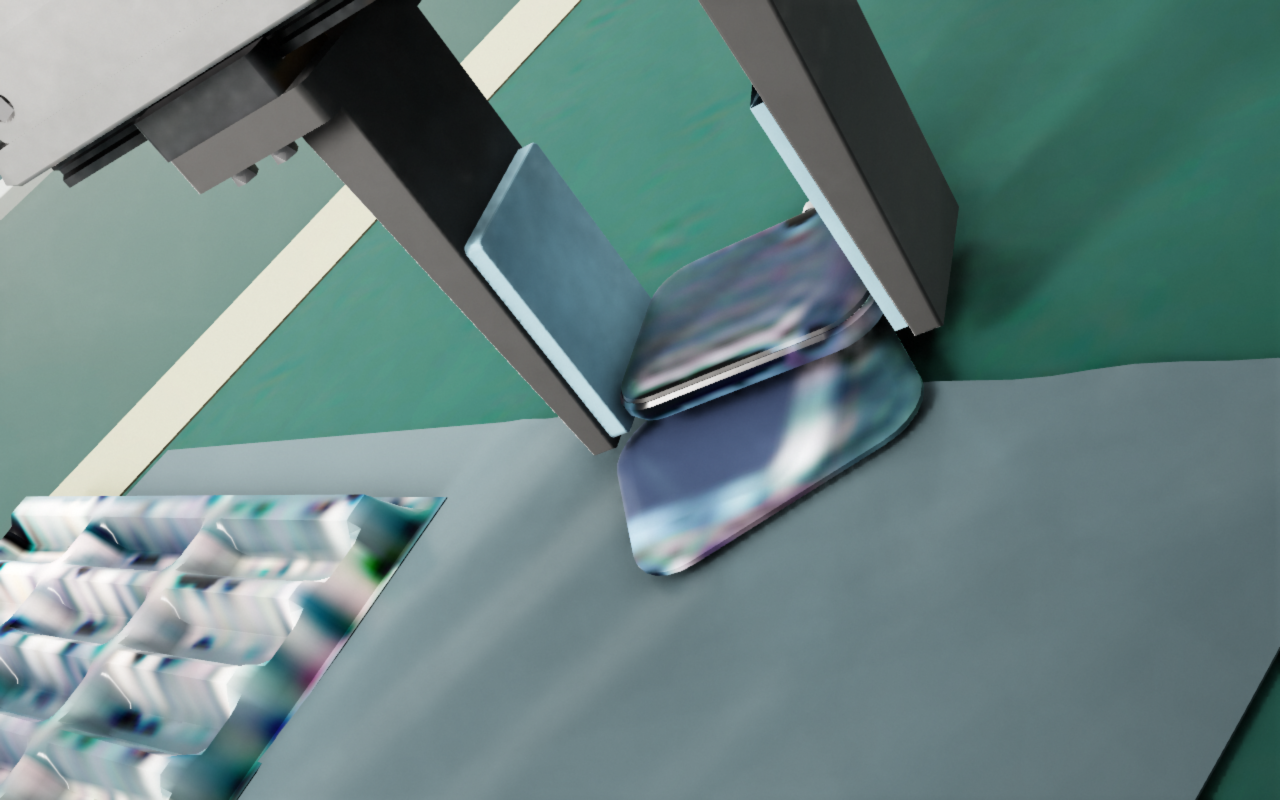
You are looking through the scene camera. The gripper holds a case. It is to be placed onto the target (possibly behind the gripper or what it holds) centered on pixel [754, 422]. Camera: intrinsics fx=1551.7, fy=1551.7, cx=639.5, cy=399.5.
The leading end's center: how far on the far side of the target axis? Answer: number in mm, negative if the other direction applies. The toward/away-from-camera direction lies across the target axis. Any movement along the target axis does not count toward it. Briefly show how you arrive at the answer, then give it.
Leading end at (772, 312), target at (754, 422)
Gap along the axis ≈ 2.1 mm
Pushed straight on, it lands at (779, 322)
Its miss has a component of 65.1 px further from the camera
Scale that way ≈ 3.45 px/mm
Offset = 65.1 / 3.45 = 18.9 mm
Answer: 18.9

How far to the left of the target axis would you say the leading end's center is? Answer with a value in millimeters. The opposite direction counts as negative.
-11.7

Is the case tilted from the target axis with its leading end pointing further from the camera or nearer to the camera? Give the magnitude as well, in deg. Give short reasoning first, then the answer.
Leading end at (772, 312)
10 mm back along its center line: (736, 264)
If it were straight, that would be at (736, 265)
The difference has a component of 0.9 px further from the camera
At about 3.03 px/mm, that's 0.9 / 3.03 = 0.3 mm
Its back end leans asin(0.3 / 10) = 2° that way, so its leading end points nearer to the camera
Answer: 2° nearer

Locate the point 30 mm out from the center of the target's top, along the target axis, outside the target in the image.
(635, 271)

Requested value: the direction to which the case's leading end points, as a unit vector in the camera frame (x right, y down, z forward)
[0.56, 0.70, 0.45]

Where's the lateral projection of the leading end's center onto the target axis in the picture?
(747, 412)
